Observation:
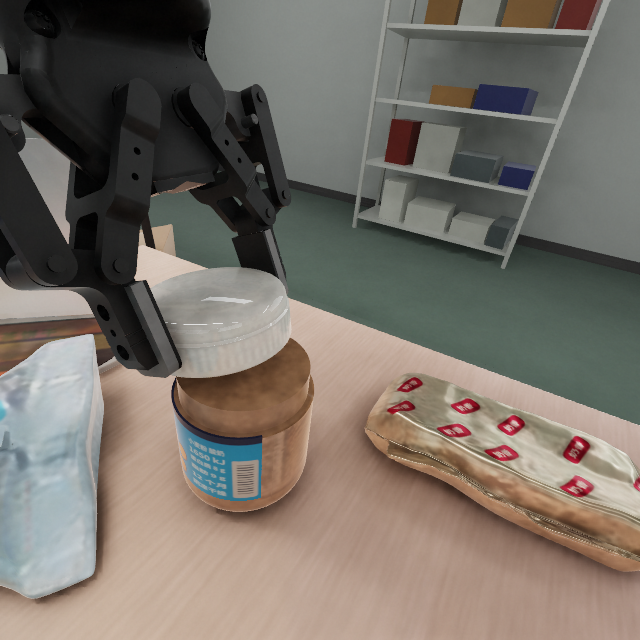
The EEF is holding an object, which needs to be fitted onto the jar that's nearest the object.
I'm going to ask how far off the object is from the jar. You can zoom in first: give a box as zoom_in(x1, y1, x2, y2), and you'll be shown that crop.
zoom_in(60, 200, 400, 540)
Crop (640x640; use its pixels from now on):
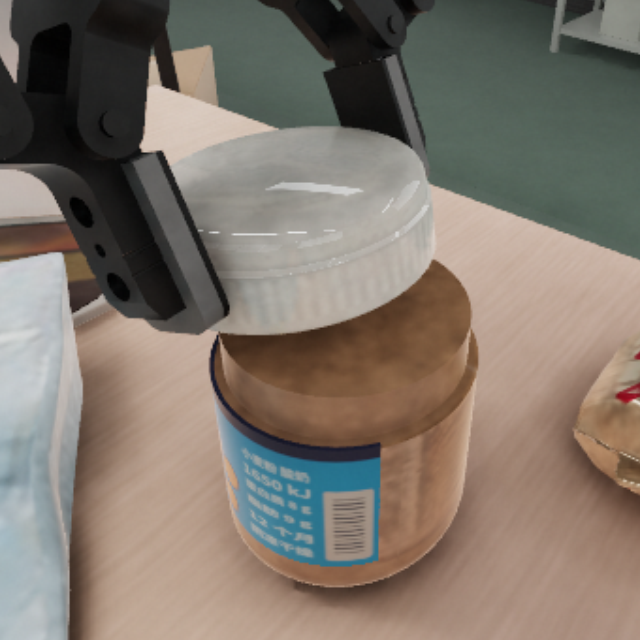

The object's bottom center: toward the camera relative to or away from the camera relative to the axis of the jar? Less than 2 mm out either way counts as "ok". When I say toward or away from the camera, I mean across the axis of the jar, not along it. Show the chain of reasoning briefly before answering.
Bottom at (301, 254), jar at (348, 306)
Gap along the axis ≈ 5.7 mm
Pushed straight on, it lands at (302, 272)
Its miss has a component of 36.0 px away from the camera
Scale that way ≈ 2.36 px/mm
Offset = 36.0 / 2.36 = 15.3 mm
=> away

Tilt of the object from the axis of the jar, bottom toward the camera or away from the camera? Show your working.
Bottom at (301, 254)
20 mm back along its center line: (288, 185)
If it were straight, that would be at (298, 188)
The difference has a component of 3.8 px away from the camera
At about 1.98 px/mm, that's 3.8 / 1.98 = 1.9 mm
Its tail end leans asin(1.9 / 20) = 5° that way, so its bottom points toward the camera
=> toward

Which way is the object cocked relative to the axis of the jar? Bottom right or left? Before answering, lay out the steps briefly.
Bottom at (301, 254)
20 mm back along its center line: (288, 185)
If it were straight, that would be at (298, 188)
The difference has a component of 9.8 px left
At about 4.2 px/mm, that's 9.8 / 4.2 = 2.3 mm
Its tail end leans asin(2.3 / 20) = 7° that way, so its bottom points right
=> right
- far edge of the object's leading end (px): (304, 198)
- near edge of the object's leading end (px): (297, 333)
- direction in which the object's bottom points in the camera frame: [0.04, 0.88, 0.47]
